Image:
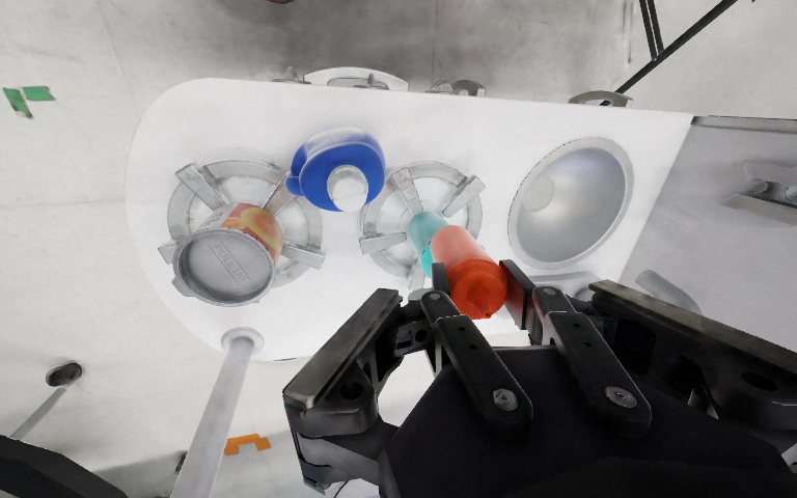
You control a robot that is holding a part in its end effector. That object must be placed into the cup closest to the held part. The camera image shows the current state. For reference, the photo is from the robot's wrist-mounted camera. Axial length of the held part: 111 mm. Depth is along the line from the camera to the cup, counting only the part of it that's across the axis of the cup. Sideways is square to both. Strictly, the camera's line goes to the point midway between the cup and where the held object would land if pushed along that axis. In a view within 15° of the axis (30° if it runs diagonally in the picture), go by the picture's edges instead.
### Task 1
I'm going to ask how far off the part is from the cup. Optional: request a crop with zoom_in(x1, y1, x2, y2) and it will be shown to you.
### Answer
zoom_in(360, 180, 620, 440)
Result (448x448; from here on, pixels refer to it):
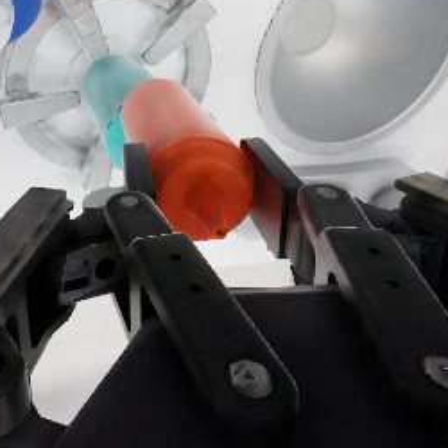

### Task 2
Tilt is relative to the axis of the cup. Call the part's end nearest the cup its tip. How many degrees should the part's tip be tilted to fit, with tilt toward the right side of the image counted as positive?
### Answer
-3.9°

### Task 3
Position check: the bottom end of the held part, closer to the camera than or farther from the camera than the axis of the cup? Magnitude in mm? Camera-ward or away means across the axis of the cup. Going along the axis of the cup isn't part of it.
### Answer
closer, 12.5 mm

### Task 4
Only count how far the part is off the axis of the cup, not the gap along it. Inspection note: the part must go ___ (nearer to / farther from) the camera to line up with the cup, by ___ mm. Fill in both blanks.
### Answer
Farther from, 12.5 mm

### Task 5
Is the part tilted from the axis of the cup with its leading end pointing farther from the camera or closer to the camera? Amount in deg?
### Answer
farther, 16.8 degrees

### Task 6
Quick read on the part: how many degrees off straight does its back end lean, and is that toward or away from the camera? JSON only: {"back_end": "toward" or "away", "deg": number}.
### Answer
{"back_end": "toward", "deg": 16.8}

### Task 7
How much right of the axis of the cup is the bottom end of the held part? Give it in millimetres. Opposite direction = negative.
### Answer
8.4

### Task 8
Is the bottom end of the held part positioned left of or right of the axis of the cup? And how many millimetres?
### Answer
right, 8.4 mm
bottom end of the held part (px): (158, 114)
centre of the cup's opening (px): (151, 135)
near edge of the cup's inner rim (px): (126, 104)
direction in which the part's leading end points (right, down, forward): [0.02, -0.28, 0.96]
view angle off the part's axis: 18.2 degrees
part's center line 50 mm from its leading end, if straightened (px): (206, 172)
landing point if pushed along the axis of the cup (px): (152, 107)
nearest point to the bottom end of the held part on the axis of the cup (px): (157, 142)
